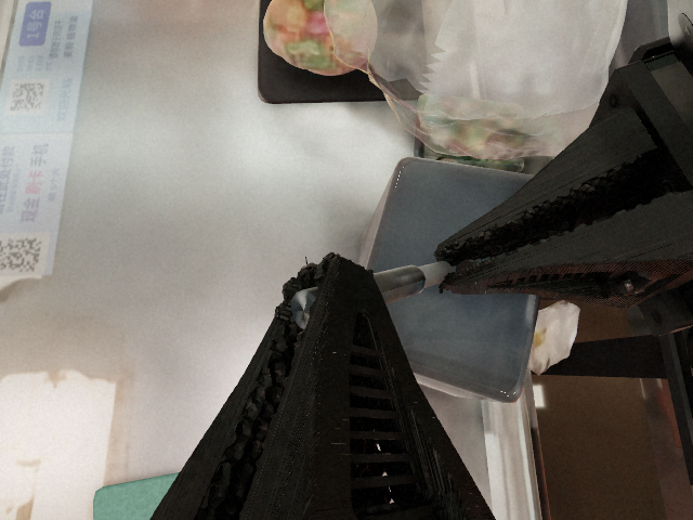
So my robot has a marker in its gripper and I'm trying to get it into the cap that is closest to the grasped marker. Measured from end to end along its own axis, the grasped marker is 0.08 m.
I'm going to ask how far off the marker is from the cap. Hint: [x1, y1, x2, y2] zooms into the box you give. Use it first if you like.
[380, 210, 500, 330]
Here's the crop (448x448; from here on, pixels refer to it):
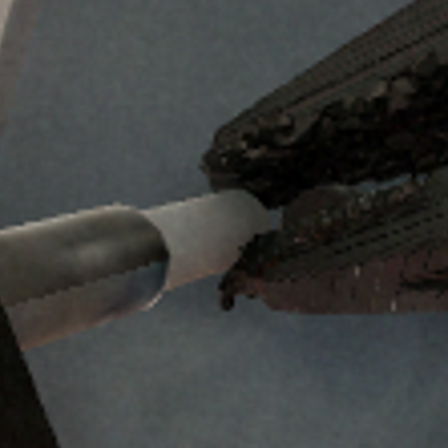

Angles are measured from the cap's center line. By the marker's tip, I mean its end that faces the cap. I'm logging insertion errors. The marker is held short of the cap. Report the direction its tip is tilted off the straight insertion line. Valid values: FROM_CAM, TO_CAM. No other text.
FROM_CAM

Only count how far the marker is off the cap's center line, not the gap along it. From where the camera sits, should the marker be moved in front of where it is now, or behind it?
in front

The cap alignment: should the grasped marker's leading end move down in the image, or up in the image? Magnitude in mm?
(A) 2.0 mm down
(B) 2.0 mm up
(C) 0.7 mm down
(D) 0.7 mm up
B

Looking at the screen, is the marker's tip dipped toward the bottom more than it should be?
No
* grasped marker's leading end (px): (236, 226)
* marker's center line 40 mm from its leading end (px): (35, 284)
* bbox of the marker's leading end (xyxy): [202, 189, 270, 263]
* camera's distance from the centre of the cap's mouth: 18.1 cm
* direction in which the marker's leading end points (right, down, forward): [0.62, -0.11, 0.78]
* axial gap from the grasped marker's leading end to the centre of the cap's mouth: 11.8 mm
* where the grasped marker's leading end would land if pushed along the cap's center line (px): (290, 239)
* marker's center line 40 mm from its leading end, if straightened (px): (2, 173)
